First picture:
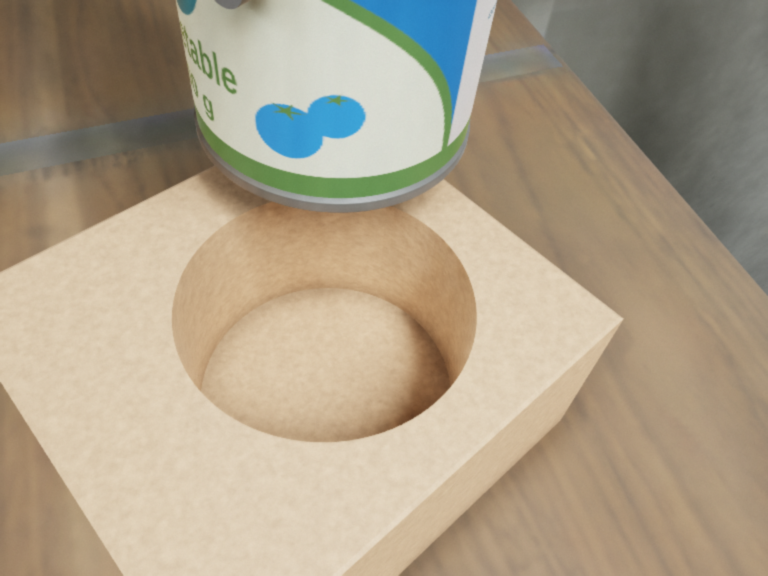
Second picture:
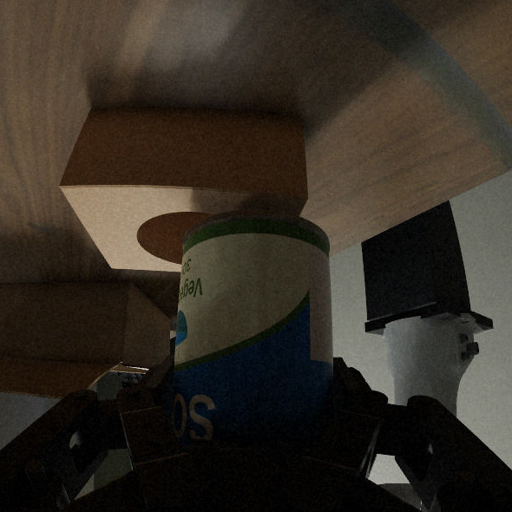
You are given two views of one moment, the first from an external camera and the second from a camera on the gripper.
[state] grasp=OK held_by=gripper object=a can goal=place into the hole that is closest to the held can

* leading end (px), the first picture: [334, 114]
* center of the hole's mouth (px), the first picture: [327, 301]
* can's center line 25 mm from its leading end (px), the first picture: [337, 20]
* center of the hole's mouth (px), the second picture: [195, 243]
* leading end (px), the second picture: [256, 247]
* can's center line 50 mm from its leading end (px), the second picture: [253, 358]
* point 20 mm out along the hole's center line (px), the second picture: [192, 276]
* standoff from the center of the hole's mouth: 16.1 mm
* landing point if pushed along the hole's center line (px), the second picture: [257, 217]
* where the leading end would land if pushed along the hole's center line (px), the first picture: [334, 164]

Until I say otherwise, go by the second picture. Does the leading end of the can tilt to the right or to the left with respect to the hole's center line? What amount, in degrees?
left, 1 degree

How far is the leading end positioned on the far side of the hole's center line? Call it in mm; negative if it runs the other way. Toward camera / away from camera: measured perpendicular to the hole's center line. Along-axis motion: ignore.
-32.8

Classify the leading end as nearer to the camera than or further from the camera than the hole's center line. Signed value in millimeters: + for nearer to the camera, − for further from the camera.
32.8

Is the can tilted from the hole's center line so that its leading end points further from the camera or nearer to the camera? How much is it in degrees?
nearer, 1 degree

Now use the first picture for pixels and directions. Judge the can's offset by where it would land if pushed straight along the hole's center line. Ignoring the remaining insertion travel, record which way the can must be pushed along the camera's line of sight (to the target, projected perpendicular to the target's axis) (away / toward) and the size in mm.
Toward, 44.6 mm

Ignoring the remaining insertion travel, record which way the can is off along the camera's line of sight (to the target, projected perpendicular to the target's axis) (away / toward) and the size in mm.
Away, 44.6 mm
